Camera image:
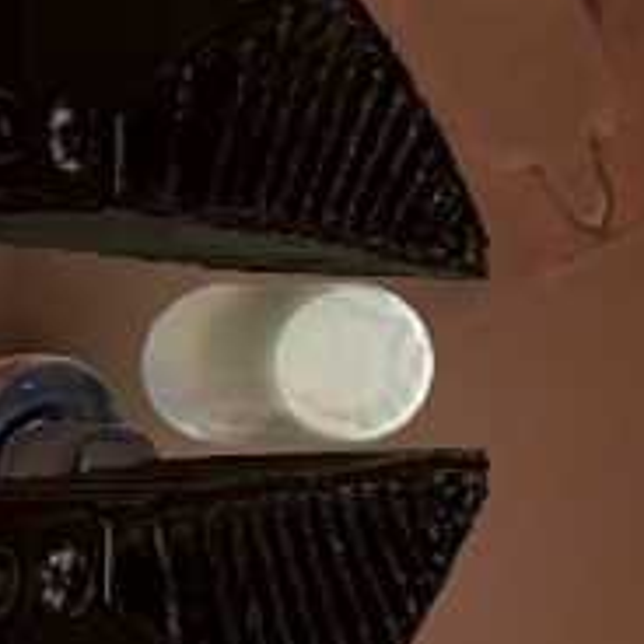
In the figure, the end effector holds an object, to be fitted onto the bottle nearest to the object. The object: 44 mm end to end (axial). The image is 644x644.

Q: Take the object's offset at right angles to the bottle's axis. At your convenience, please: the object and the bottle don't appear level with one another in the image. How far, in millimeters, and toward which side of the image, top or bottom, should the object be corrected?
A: Toward the bottom, 14.1 mm
